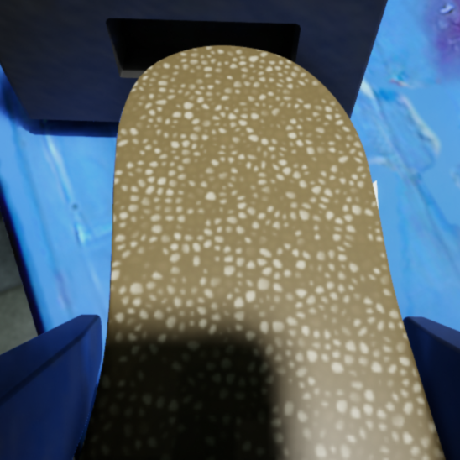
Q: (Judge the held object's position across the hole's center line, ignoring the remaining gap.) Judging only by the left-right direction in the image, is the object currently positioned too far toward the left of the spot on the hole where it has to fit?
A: No
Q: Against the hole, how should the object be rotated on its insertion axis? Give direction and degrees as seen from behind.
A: Anticlockwise 3°
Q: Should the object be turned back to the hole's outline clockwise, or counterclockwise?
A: counterclockwise
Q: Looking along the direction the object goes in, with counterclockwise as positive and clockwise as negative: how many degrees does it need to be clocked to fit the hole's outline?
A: 3°
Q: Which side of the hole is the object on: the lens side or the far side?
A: the far side
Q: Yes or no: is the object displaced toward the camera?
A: No
